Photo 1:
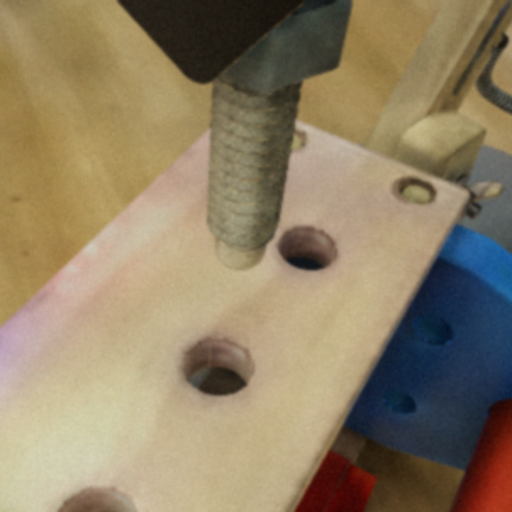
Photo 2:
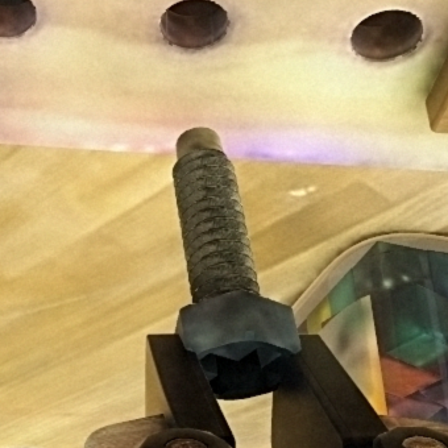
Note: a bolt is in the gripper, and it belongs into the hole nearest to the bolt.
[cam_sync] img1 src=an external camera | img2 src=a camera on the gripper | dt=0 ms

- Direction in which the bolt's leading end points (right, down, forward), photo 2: [0.01, -0.78, 0.63]
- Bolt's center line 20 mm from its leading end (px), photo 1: [248, 166]
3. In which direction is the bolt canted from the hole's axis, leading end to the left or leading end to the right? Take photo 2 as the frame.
Left
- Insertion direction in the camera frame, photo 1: [-0.09, 0.62, 0.78]
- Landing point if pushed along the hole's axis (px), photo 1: [228, 368]
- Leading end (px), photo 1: [239, 252]
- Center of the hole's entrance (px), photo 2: [193, 25]
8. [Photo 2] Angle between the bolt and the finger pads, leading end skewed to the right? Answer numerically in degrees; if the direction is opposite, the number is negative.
0
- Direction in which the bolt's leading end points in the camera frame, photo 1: [-0.09, 0.53, 0.84]
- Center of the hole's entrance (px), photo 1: [218, 365]
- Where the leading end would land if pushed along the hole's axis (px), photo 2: [193, 17]
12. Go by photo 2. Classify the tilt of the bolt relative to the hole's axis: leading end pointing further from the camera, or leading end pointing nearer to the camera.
Further
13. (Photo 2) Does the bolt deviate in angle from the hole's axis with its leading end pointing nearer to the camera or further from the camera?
Further
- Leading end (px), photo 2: [197, 140]
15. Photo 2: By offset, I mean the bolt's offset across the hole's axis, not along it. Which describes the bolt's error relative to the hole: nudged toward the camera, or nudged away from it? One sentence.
It's nudged toward the camera.
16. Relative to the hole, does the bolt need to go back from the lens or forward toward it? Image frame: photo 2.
Back from the lens, 2.1 mm.
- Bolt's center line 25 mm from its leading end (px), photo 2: [215, 244]
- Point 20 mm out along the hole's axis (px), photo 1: [223, 302]
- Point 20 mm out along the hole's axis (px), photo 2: [196, 94]
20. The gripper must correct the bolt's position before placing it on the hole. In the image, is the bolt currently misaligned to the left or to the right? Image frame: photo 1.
To the right
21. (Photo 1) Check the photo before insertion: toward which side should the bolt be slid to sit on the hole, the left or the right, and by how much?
The left, 2.0 mm
